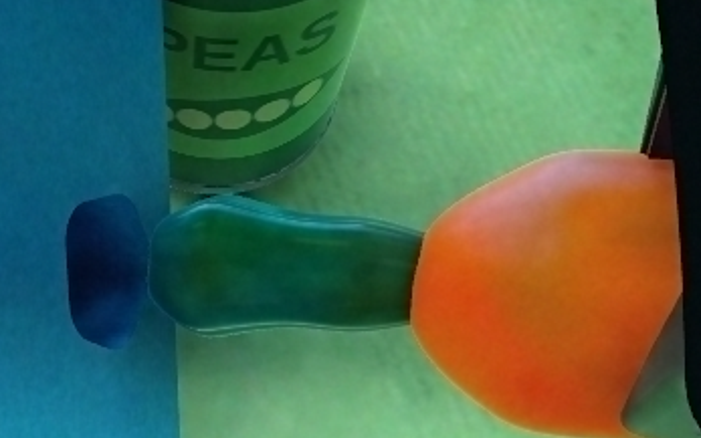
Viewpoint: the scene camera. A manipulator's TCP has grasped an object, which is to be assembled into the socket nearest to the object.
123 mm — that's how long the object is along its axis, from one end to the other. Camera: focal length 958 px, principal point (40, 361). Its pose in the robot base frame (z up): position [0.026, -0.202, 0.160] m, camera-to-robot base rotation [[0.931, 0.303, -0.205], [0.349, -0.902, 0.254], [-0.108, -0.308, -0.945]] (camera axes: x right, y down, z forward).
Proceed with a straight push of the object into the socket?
Not yet. Tilt the object's rear end 4° toward the top of the picture and 11° nearer to the camera, pivoting on its leading end. Move the object 0.9 mm toward the bottom of the picture and 7.4 mm nearer to the camera. Then guide it straight in.
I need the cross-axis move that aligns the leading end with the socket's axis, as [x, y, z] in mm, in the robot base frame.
[-2.5, -4.4, 5.4]
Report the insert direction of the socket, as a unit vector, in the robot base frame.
[-0.88, -0.08, -0.47]
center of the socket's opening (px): (109, 269)
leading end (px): (157, 261)
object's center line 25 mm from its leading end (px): (369, 276)
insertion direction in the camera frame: [-0.80, -0.05, 0.60]
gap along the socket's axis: 2.1 mm
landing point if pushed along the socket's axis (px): (142, 261)
